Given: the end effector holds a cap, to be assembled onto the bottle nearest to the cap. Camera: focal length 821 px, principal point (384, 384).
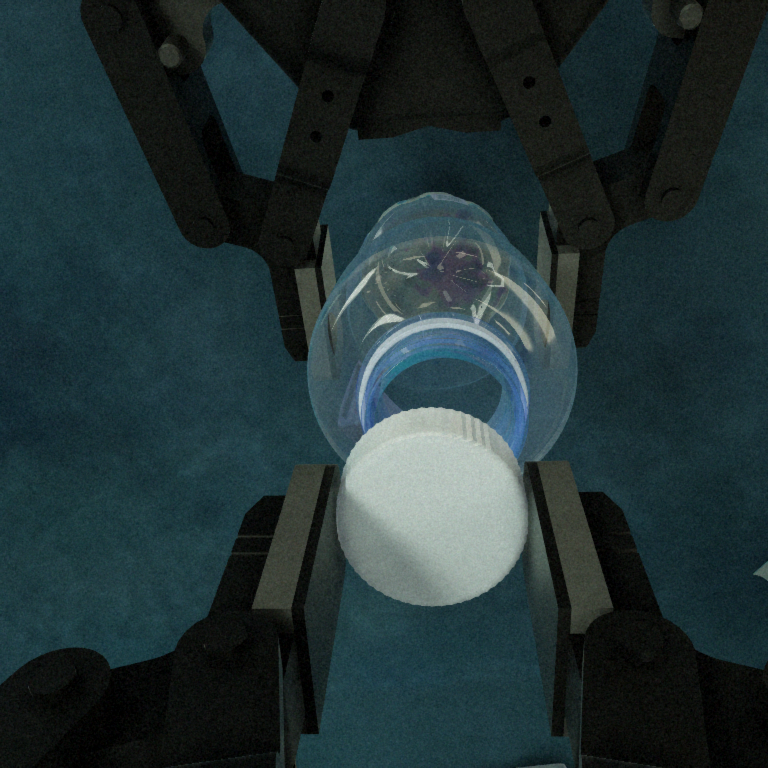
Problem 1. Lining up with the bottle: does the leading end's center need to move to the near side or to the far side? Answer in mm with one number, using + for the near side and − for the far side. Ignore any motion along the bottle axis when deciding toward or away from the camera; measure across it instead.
11

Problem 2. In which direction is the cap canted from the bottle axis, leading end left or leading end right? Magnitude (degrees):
0°

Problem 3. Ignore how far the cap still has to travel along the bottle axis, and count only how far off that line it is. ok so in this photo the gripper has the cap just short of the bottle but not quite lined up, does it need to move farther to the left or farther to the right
farther to the right

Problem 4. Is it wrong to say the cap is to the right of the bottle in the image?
Yes
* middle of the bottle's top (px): (444, 426)
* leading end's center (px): (431, 492)
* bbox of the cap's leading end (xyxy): [340, 406, 523, 573]
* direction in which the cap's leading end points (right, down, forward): [0.05, -0.30, 0.95]
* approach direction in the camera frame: [0.05, -0.29, 0.96]
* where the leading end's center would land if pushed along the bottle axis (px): (431, 487)
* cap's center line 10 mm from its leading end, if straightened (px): (431, 518)
